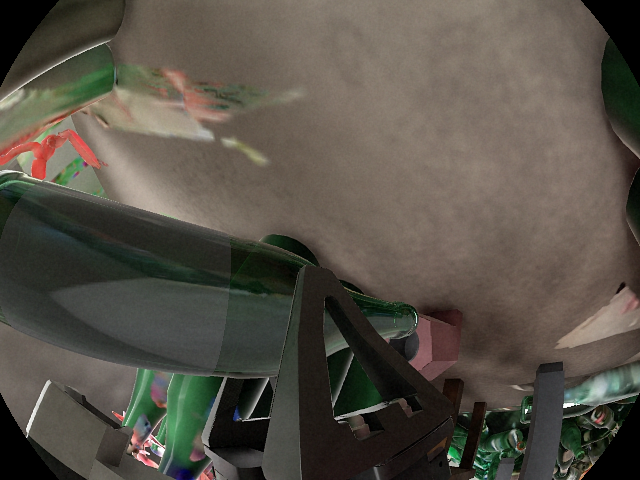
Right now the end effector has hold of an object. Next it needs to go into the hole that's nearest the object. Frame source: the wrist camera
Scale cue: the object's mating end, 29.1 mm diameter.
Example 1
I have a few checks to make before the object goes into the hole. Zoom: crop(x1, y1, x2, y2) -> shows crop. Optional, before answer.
crop(310, 250, 450, 390)
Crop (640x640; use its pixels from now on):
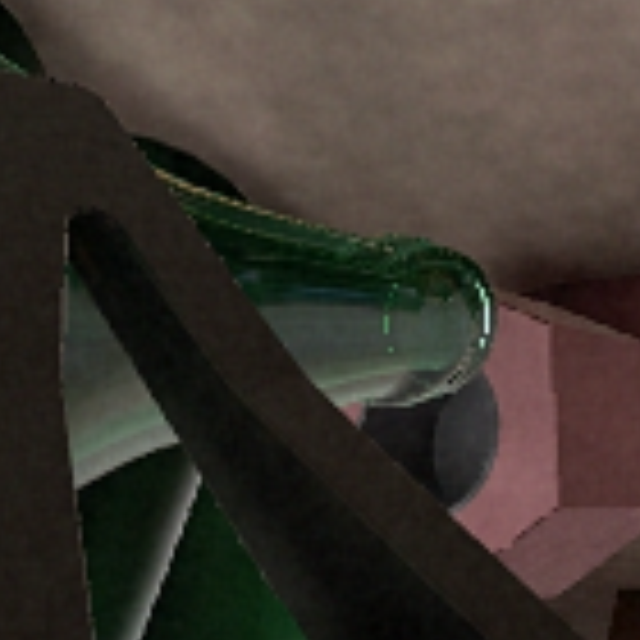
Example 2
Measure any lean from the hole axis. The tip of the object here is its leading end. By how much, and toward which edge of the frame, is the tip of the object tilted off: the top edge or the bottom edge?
7° toward the top edge
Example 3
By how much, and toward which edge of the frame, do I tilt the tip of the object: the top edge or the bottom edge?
7° toward the bottom edge
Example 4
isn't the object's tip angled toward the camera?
no
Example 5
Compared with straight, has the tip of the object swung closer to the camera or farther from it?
farther
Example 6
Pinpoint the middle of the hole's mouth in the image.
[423, 435]
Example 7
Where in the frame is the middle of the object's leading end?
[439, 320]
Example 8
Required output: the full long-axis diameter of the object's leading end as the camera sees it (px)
146 px
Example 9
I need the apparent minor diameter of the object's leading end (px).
120 px
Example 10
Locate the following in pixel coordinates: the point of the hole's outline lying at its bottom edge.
[404, 515]
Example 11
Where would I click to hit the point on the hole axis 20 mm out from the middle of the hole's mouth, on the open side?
[351, 427]
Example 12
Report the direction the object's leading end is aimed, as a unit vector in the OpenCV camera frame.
[0.80, 0.24, 0.55]
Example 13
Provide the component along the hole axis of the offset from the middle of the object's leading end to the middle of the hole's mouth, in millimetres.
4 mm
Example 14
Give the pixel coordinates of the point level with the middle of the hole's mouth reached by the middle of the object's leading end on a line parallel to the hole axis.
[450, 323]
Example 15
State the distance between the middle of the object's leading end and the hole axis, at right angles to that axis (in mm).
21 mm
